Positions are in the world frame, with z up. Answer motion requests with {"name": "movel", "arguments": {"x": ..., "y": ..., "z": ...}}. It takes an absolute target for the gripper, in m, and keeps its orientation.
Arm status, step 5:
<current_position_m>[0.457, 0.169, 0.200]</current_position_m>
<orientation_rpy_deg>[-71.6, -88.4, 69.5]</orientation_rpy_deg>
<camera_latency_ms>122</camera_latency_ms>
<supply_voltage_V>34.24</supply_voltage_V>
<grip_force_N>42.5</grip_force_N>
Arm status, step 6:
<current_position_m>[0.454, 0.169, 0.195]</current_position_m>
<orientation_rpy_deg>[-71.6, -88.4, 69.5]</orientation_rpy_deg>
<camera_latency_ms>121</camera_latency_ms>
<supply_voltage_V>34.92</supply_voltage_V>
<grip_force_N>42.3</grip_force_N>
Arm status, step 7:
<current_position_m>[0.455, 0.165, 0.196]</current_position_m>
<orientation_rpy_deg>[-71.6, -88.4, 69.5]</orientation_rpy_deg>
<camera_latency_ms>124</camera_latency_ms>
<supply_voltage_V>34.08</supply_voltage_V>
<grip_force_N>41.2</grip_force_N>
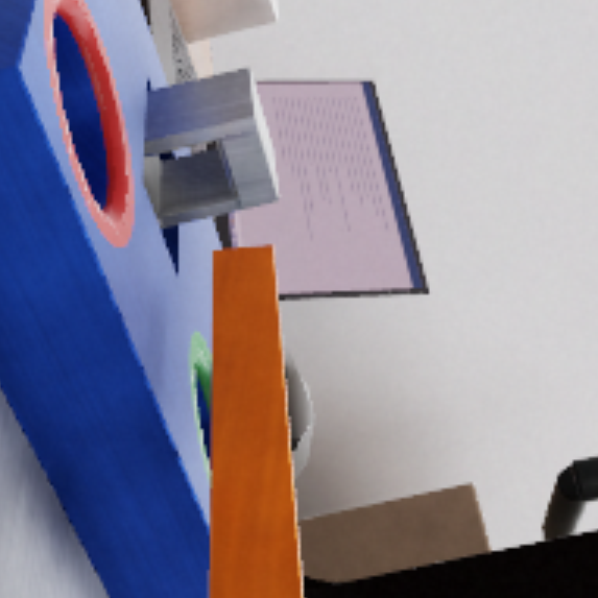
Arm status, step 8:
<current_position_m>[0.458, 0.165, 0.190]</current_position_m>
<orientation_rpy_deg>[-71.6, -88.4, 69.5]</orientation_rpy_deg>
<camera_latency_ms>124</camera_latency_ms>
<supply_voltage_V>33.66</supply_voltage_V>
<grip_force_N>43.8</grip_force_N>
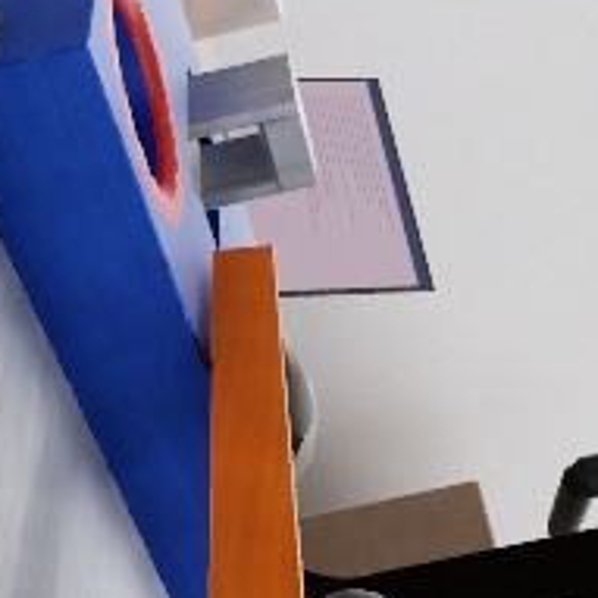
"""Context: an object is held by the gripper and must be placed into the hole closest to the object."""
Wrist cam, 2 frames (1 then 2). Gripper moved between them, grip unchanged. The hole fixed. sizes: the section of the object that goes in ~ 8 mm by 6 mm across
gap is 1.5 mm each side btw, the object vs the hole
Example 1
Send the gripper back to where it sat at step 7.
{"name": "movel", "arguments": {"x": 0.455, "y": 0.165, "z": 0.196}}

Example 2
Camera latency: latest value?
124 ms
